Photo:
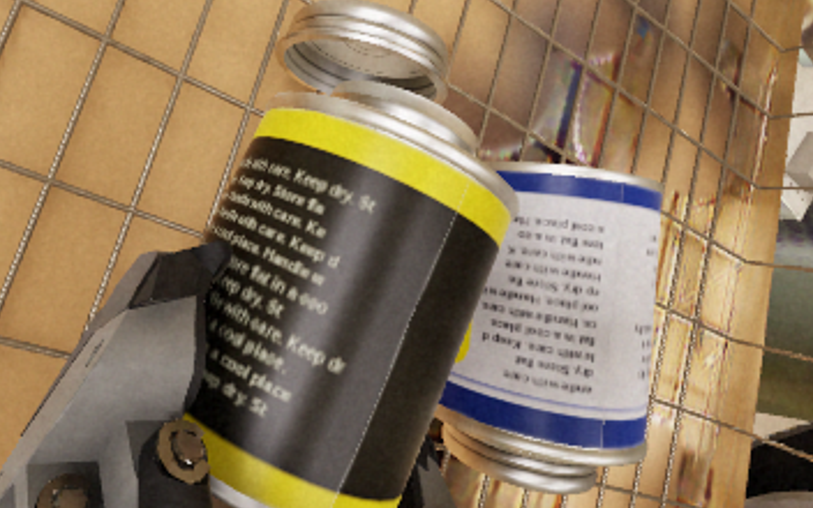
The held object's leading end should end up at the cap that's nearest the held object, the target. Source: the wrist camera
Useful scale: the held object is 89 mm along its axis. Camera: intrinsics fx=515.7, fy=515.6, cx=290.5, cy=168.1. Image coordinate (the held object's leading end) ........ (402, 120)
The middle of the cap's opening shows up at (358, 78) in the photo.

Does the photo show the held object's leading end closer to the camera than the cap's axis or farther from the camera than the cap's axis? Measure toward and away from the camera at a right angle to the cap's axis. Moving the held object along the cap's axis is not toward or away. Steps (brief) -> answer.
Leading end at (402, 120), cap at (358, 78)
Gap along the axis ≈ 9.7 mm
Pushed straight in, it lands at (412, 87)
Its miss has a component of 5.1 px closer to the camera
Scale that way ≈ 1.35 px/mm
Offset = 5.1 / 1.35 = 3.8 mm
=> closer
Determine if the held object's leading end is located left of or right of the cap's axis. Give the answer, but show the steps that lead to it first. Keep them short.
Leading end at (402, 120), cap at (358, 78)
Gap along the axis ≈ 9.7 mm
Pushed straight in, it lands at (412, 87)
Its miss has a component of 54.2 px right
Scale that way ≈ 3.69 px/mm
Offset = 54.2 / 3.69 = 14.7 mm
=> right
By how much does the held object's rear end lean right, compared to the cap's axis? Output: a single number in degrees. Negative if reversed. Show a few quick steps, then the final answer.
Leading end at (402, 120)
50 mm back along its center line: (323, 296)
If it were straight, that would be at (351, 307)
The difference has a component of 30.0 px left
At about 4.07 px/mm, that's 30.0 / 4.07 = 7.4 mm
Its rear end leans asin(7.4 / 50) = 9° that way, so its leading end points right
=> -9
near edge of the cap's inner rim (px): (363, 45)
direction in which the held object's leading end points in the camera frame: [0.43, -0.89, 0.16]
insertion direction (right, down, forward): [0.29, -0.94, 0.16]
